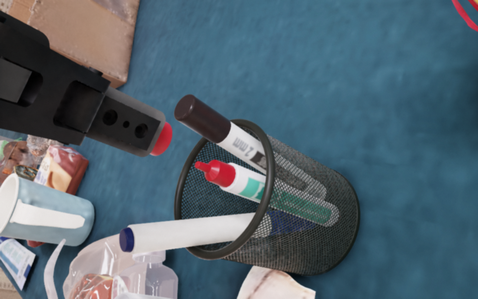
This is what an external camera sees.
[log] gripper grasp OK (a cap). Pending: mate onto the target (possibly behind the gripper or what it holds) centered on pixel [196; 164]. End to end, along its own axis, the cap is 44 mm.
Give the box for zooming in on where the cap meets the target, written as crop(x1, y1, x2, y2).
crop(140, 90, 250, 200)
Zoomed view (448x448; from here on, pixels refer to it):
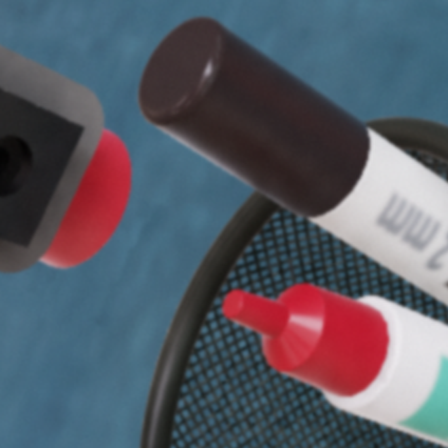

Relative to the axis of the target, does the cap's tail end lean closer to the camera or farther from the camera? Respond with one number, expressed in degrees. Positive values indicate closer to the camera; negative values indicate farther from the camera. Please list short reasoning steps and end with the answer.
If it were straight, the cap would be seen about 61° from end-on
It's seen about 52° from end-on
Its tail end leans 61 - 52 = 9° closer to the camera, so its leading end points farther from the camera
Answer: 9

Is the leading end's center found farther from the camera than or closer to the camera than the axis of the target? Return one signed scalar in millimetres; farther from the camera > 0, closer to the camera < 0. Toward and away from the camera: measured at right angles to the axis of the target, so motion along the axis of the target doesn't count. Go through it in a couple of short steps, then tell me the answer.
Leading end at (81, 198), target at (231, 303)
Gap along the axis ≈ 27.7 mm
Pushed straight on, it lands at (256, 270)
Its miss has a component of 11.0 px closer to the camera
Scale that way ≈ 4.4 px/mm
Offset = 11.0 / 4.4 = 2.5 mm
Answer: -2.5

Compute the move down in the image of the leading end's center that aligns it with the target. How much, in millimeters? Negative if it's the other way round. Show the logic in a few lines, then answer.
Leading end at (81, 198), target at (231, 303)
Gap along the axis ≈ 27.7 mm
Pushed straight on, it lands at (256, 270)
Its miss has a component of 40.0 px up in the image
Scale that way ≈ 7.72 px/mm
Offset = 40.0 / 7.72 = 5.2 mm
Answer: 5.2
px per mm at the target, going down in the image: 7.7
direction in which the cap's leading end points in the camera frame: [0.61, 0.30, 0.73]
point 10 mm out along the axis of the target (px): (170, 279)
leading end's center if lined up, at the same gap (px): (55, 234)
